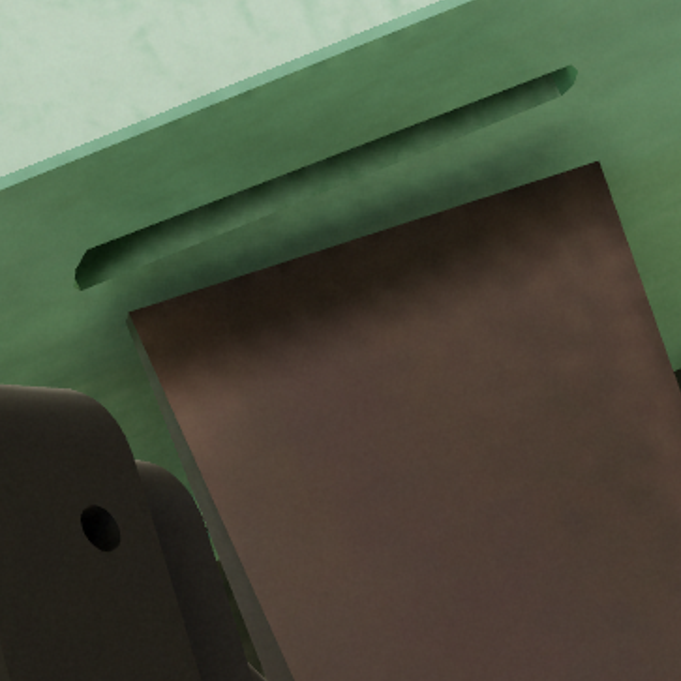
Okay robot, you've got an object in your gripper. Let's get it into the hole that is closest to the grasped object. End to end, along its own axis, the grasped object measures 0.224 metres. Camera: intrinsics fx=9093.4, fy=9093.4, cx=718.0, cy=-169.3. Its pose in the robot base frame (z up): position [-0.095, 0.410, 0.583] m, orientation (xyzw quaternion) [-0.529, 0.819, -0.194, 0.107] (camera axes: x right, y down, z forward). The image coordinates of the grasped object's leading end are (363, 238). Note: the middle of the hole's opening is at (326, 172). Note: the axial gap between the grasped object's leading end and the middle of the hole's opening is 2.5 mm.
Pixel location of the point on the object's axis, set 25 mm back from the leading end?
(501, 607)

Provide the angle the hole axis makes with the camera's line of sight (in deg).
68°

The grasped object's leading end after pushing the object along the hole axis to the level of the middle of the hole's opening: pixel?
(346, 204)

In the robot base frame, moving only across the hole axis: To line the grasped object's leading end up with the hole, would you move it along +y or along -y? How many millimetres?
+y, 1 mm

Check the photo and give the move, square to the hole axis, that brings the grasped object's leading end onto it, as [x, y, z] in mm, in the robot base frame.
[0.0, 1.3, 6.2]

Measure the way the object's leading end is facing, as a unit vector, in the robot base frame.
[1.00, -0.07, 0.06]

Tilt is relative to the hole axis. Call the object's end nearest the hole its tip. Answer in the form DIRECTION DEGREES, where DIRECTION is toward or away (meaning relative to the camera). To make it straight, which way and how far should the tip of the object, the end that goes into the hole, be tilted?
away 3

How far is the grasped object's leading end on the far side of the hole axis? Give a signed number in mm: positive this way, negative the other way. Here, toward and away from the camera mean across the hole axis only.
6

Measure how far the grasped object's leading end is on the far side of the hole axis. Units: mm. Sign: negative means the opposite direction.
6

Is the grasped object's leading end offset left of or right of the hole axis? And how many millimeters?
0 mm

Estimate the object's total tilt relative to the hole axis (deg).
5°
